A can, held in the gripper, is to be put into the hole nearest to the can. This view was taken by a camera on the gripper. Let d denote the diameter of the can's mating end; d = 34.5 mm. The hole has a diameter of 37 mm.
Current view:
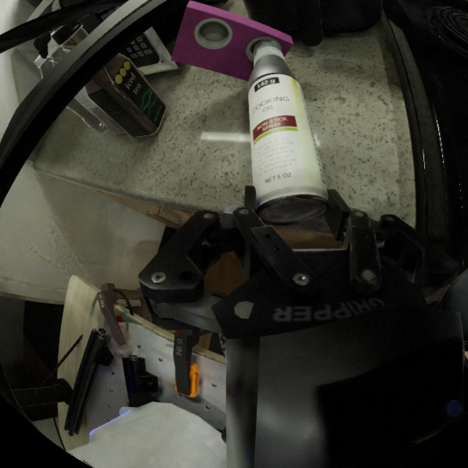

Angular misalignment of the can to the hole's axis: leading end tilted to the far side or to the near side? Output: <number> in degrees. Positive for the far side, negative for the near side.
+3.8
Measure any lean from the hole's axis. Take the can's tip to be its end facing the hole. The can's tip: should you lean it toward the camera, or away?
toward
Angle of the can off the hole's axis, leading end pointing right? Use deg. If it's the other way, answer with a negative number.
-1.2
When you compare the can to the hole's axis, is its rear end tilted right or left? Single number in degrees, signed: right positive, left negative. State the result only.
+1.2
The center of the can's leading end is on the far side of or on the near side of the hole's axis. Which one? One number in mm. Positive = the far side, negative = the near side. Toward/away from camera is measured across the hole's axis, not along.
-1.9
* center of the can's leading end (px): (266, 50)
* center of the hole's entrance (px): (264, 51)
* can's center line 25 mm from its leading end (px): (268, 60)
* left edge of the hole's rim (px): (249, 53)
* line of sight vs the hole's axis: 34.0 degrees
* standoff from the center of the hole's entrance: 1.2 mm
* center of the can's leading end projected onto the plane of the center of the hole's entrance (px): (266, 49)
